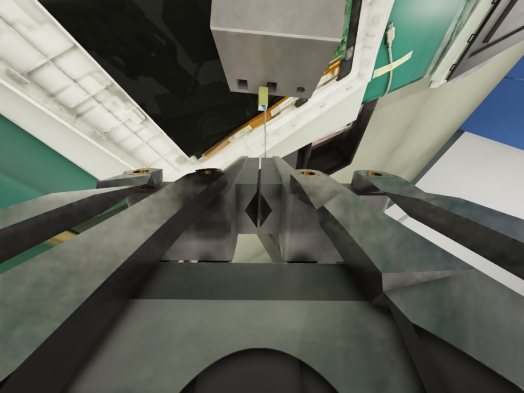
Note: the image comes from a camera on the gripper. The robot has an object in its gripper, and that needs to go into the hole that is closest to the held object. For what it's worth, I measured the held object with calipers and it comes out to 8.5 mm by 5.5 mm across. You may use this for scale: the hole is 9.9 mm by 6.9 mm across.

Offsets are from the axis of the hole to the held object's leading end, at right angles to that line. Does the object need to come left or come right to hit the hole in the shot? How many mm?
Right, 5 mm
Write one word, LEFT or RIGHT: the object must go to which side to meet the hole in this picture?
RIGHT
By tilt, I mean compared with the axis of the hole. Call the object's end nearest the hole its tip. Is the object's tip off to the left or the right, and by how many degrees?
The left, 4°
